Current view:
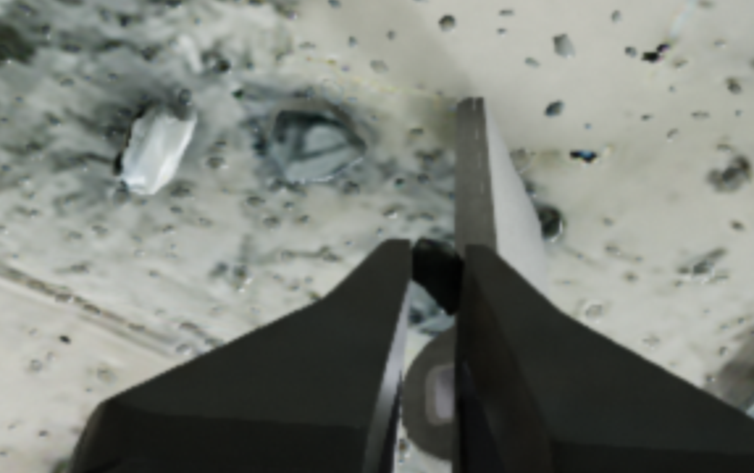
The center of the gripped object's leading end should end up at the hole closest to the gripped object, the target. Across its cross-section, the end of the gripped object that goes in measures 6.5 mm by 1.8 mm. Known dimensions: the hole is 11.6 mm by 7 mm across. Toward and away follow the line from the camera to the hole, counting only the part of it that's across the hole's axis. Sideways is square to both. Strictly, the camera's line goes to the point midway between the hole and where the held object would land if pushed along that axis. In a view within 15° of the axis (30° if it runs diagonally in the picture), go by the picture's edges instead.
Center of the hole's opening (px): (480, 385)
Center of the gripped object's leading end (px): (457, 311)
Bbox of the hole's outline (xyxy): [434, 352, 528, 420]
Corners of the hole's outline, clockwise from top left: (434, 371), (525, 352), (528, 400), (435, 420)
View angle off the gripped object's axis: 44.4 degrees
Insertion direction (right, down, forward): [0.33, 0.71, 0.62]
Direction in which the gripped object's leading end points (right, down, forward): [0.37, 0.73, 0.58]
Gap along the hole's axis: 13.8 mm
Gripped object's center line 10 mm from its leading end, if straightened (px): (429, 258)
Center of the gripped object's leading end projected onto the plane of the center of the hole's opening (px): (493, 379)
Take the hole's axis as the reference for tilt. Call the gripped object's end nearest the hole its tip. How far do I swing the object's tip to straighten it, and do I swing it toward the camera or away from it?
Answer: 3.0°, away from the camera
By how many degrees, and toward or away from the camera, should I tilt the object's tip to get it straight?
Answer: 3.0 degrees, away from the camera.
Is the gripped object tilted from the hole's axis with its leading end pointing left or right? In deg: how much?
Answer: Right, 1.2 degrees
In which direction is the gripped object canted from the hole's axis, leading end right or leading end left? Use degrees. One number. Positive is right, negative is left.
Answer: 1.2
